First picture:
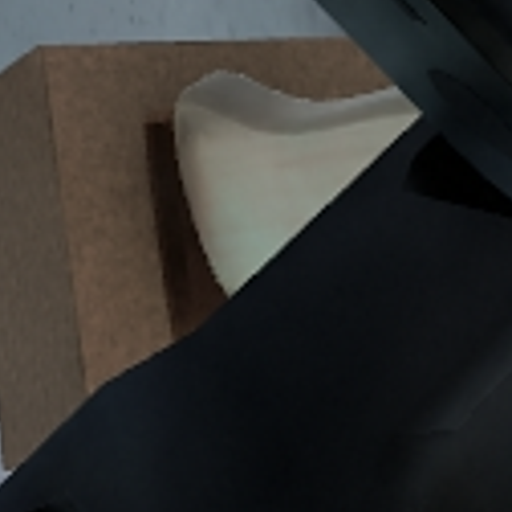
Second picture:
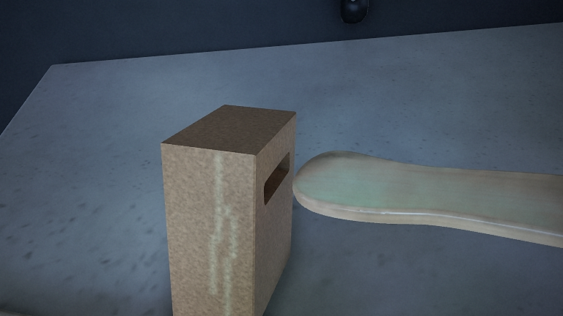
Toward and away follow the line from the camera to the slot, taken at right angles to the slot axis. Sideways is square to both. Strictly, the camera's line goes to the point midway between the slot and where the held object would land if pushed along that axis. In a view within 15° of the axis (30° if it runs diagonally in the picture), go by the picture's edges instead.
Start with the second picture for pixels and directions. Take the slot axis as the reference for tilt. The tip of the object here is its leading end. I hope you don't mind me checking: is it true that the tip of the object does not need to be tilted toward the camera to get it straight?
No
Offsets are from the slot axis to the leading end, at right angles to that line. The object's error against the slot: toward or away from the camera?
Away
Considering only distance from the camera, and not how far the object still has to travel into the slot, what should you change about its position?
Move it closer to the camera
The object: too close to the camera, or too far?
Too far
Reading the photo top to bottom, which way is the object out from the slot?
Toward the top
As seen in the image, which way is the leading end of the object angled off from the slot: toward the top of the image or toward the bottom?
bottom
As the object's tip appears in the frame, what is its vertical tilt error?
Tip tilted down
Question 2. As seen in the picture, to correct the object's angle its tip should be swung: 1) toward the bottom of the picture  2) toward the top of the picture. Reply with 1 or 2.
2
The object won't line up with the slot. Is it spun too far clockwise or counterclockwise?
It's spun 15° too far counterclockwise.
